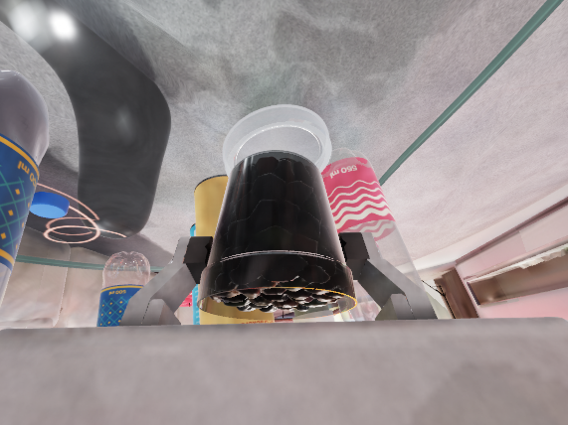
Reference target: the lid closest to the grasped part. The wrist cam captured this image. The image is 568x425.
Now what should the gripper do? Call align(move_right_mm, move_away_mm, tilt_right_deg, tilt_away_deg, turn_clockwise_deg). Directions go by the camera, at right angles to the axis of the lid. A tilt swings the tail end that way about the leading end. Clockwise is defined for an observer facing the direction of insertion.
align(4.7, 14.8, 9, 4, 0)
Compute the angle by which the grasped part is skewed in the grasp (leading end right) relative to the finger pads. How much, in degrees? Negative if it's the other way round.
1
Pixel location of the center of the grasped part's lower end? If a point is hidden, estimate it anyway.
[275, 183]
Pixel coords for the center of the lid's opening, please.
[279, 164]
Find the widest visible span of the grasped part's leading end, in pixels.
93 px
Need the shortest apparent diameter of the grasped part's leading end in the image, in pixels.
60 px
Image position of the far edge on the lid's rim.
[284, 190]
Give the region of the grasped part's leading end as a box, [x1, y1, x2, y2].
[228, 148, 321, 209]
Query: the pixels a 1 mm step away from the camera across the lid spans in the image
1.0
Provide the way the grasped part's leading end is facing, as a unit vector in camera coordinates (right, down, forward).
[-0.01, -0.88, 0.47]
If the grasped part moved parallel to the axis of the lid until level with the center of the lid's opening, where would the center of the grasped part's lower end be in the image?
[268, 150]
